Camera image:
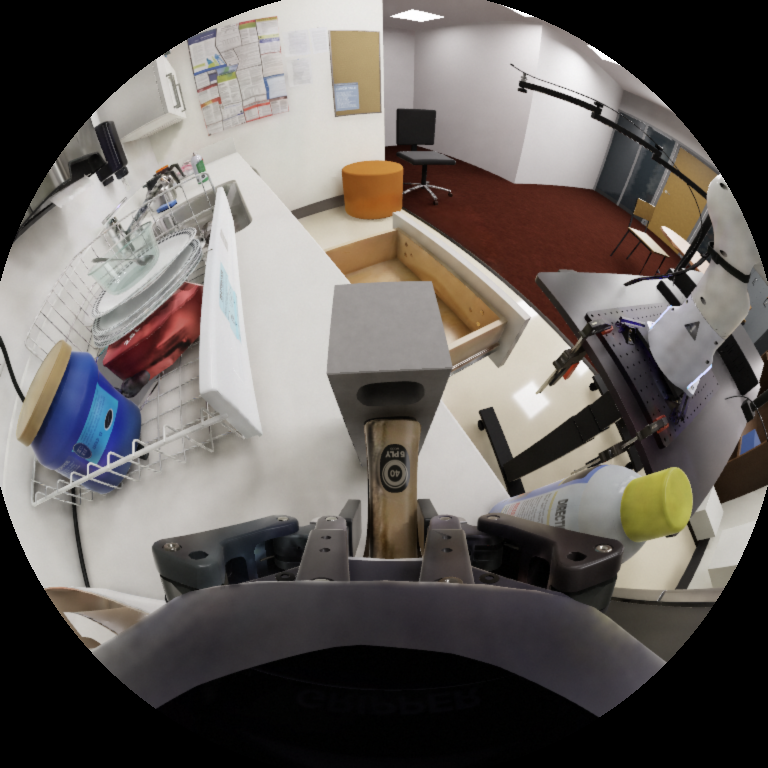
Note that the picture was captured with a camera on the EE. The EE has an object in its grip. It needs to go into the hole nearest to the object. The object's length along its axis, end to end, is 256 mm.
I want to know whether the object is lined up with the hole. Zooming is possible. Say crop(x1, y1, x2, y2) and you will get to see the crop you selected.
crop(340, 310, 610, 580)
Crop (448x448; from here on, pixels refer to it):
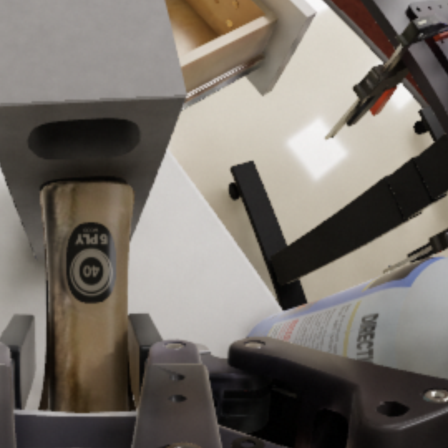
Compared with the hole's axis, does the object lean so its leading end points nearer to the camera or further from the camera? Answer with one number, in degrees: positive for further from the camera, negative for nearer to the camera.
0
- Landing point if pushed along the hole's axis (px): (86, 179)
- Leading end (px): (87, 191)
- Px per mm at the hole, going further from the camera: 1.0
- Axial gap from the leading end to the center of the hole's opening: 4.8 mm
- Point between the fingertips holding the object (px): (81, 344)
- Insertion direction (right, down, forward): [-0.05, -0.87, 0.50]
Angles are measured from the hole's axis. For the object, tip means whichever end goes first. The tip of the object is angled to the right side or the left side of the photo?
It is angled to the right side.
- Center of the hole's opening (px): (83, 190)
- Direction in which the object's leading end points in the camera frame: [0.02, -0.87, 0.50]
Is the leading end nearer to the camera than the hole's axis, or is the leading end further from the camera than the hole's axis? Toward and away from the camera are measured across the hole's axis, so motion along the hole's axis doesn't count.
Nearer
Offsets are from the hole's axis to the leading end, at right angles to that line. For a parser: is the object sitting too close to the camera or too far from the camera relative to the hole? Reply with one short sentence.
It is too close to the camera.
